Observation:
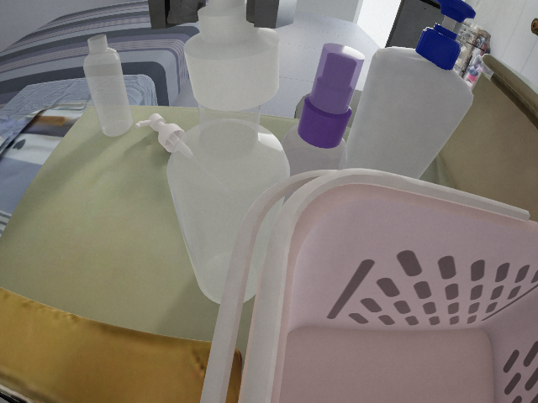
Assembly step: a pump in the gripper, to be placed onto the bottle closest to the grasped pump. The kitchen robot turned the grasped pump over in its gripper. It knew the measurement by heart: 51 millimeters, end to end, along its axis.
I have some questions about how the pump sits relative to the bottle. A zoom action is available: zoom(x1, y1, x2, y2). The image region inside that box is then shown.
zoom(80, 0, 360, 280)
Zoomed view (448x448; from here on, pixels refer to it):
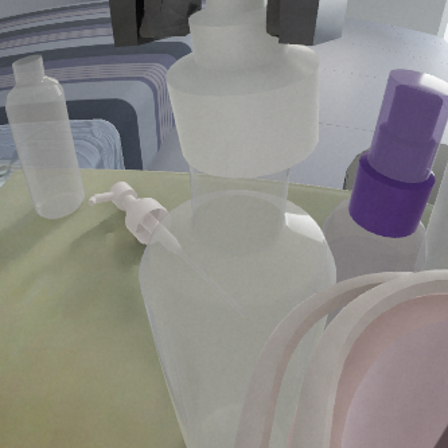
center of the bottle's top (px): [238, 220]
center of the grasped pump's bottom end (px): [249, 139]
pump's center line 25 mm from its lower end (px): [240, 7]
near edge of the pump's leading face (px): [249, 178]
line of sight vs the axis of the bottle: 52°
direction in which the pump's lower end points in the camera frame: [-0.01, 0.56, 0.83]
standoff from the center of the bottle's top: 18.4 mm
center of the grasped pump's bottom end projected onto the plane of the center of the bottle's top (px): [246, 217]
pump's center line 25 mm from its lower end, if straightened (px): [259, 5]
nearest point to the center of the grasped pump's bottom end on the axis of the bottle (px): [240, 141]

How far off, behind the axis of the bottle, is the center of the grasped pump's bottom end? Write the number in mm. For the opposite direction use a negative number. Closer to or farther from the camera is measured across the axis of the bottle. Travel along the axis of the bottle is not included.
1.0

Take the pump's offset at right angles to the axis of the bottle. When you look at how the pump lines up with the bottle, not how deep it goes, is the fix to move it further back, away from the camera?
No

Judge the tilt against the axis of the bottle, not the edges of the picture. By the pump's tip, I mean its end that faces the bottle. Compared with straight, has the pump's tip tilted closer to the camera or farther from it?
Farther from the camera.

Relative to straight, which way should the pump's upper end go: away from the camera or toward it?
Its upper end should go away from the camera.

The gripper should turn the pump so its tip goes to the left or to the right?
So the tip goes to the left.
